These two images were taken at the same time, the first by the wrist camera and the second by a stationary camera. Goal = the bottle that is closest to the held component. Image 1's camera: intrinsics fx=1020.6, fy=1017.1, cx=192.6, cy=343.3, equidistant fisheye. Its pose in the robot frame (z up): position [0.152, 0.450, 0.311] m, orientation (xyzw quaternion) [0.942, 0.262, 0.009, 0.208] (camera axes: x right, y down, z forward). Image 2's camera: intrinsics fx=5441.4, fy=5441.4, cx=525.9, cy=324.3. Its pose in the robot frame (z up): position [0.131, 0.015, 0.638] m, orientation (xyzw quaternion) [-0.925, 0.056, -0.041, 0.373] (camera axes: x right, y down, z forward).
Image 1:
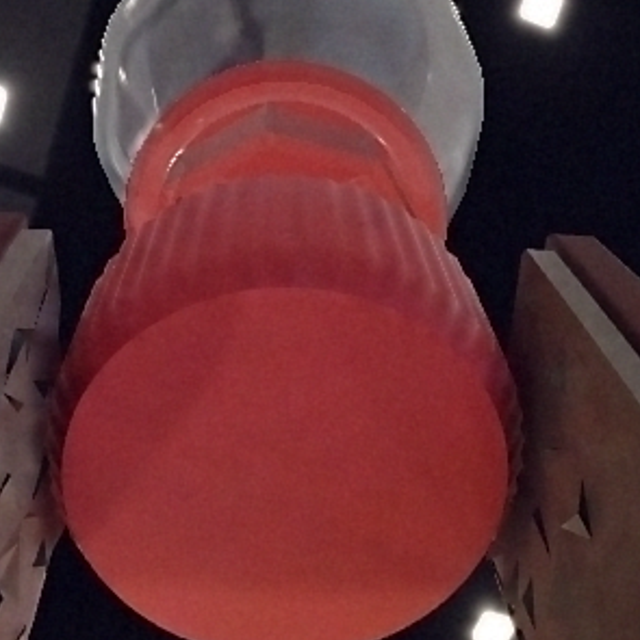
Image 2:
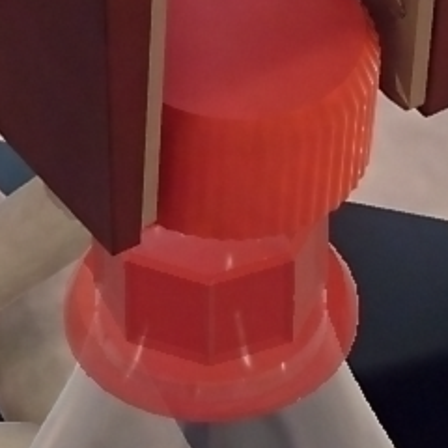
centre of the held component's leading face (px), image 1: [283, 371]
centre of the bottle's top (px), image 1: [284, 277]
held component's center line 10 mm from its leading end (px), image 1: [284, 442]
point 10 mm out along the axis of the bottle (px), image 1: [282, 322]
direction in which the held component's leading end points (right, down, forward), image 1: [0.07, -0.44, 0.90]
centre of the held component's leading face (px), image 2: [227, 135]
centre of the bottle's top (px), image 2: [209, 200]
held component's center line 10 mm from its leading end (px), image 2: [231, 67]
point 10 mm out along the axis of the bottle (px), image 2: [209, 133]
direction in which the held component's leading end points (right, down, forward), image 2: [-0.08, 0.68, 0.73]
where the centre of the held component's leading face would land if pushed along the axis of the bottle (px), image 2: [227, 216]
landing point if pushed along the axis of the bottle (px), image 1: [284, 311]
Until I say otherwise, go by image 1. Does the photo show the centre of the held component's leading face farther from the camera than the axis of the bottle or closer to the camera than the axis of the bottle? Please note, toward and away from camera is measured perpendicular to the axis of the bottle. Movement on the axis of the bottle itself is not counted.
farther
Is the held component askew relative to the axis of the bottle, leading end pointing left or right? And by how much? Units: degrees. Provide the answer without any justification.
1 degree left
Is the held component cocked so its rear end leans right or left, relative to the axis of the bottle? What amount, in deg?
1 degree right
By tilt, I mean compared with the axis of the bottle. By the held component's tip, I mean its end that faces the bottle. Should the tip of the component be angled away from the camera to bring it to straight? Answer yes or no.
yes
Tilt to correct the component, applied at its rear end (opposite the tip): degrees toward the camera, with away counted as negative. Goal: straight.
3°
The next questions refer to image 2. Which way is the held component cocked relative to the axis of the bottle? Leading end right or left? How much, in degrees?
3 degrees left
